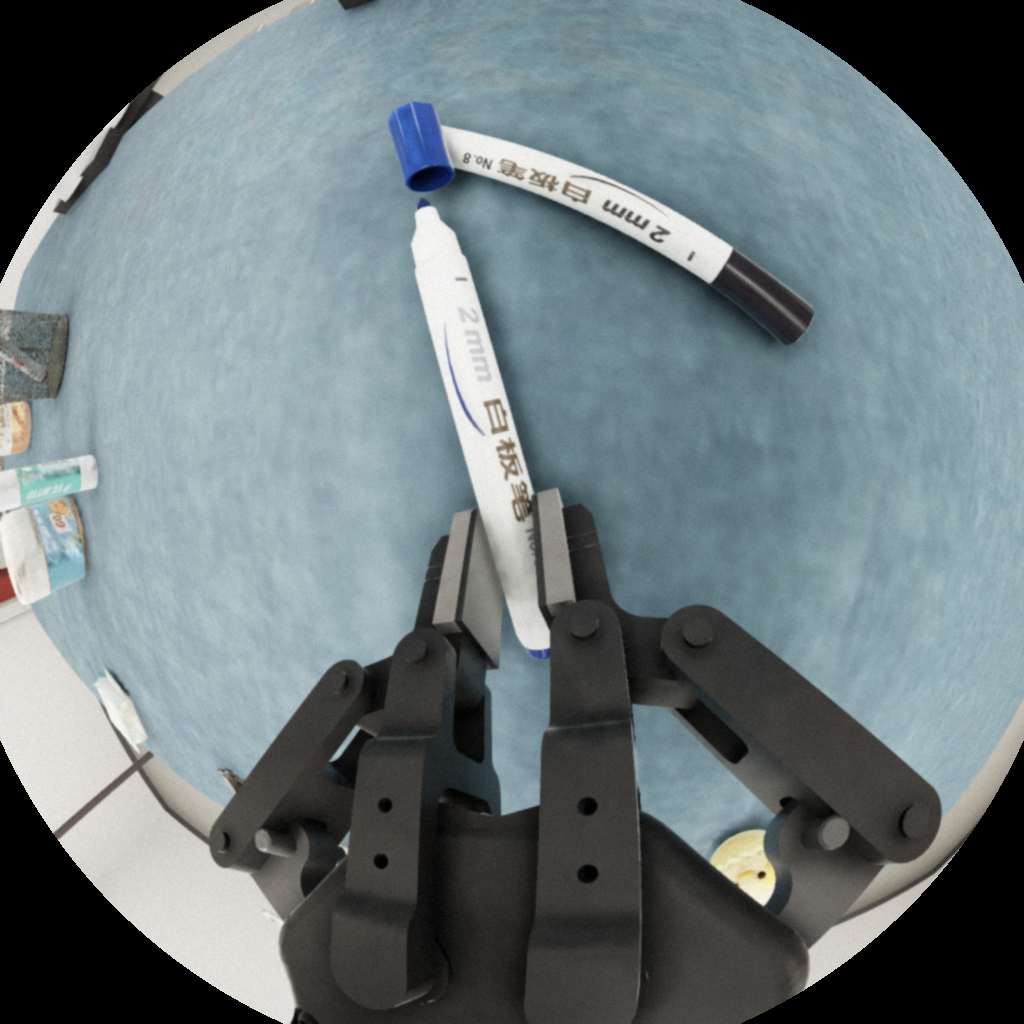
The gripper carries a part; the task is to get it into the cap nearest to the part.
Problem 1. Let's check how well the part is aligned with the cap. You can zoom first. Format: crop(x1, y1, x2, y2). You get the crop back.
crop(320, 140, 480, 300)
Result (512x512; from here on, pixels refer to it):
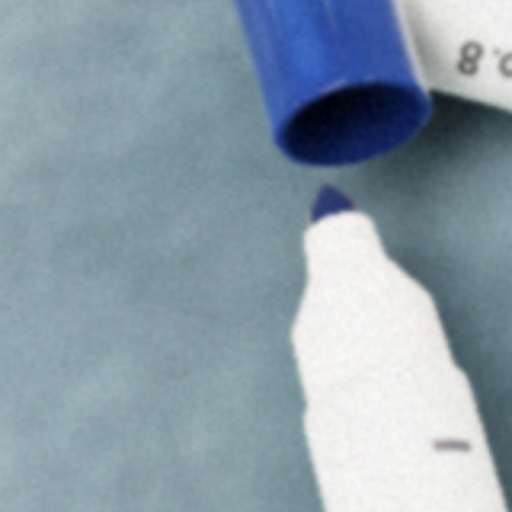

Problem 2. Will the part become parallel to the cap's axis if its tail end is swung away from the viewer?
yes

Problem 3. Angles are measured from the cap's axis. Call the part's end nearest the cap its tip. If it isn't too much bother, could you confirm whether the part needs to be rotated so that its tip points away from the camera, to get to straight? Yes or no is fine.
No

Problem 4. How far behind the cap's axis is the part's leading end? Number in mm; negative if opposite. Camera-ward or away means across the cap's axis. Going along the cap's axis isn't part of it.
2.3

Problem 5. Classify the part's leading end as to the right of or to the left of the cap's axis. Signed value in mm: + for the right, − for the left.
-4.0

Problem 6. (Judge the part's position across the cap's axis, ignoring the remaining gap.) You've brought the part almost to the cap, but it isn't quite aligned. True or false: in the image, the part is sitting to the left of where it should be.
True
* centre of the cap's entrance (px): (353, 125)
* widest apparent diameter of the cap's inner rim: 142 px
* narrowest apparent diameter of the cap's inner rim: 72 px
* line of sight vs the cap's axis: 55°
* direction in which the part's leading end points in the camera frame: [-0.27, -0.95, -0.16]
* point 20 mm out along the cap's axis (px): (400, 288)
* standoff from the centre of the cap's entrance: 5.3 mm
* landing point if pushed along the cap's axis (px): (315, 149)
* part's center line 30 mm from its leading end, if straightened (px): (398, 451)
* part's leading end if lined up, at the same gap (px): (365, 165)
